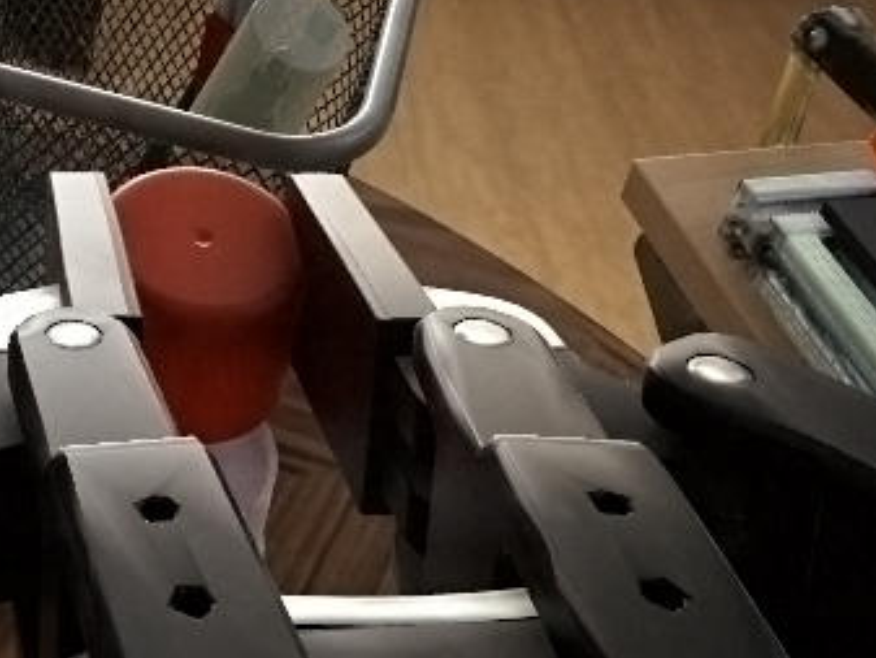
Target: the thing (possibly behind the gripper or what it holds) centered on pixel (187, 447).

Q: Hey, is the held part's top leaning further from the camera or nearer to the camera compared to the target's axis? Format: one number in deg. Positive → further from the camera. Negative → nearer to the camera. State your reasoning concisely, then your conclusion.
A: Leading end at [182, 357]
20 mm back along its center line: [201, 246]
If it were straight, that would be at [201, 246]
The difference has a component of 0.2 px further from the camera
At about 6.13 px/mm, that's 0.2 / 6.13 = 0.0 mm
Its top leans asin(0.0 / 20) = 0° that way
Final answer: 0
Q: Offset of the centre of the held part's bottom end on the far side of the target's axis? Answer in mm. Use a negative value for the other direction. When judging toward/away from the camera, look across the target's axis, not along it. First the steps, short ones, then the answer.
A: Leading end at [182, 357], target at [187, 447]
Gap along the axis ≈ 12.9 mm
Pushed straight on, it lands at [171, 421]
Its miss has a component of 21.1 px further from the camera
Scale that way ≈ 6.39 px/mm
Offset = 21.1 / 6.39 = 3.3 mm
Final answer: +3.3
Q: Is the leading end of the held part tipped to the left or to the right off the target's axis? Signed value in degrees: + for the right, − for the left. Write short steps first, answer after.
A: Leading end at [182, 357]
20 mm back along its center line: [201, 246]
If it were straight, that would be at [201, 246]
The difference has a component of 0.1 px to the left
At about 8.58 px/mm, that's 0.1 / 8.58 = 0.0 mm
Its top leans asin(0.0 / 20) = 0° that way
Final answer: 0
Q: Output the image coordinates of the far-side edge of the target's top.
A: [199, 375]
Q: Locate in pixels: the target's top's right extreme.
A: [278, 469]
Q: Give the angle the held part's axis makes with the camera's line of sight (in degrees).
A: 40°
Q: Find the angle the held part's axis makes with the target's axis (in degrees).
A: 0°
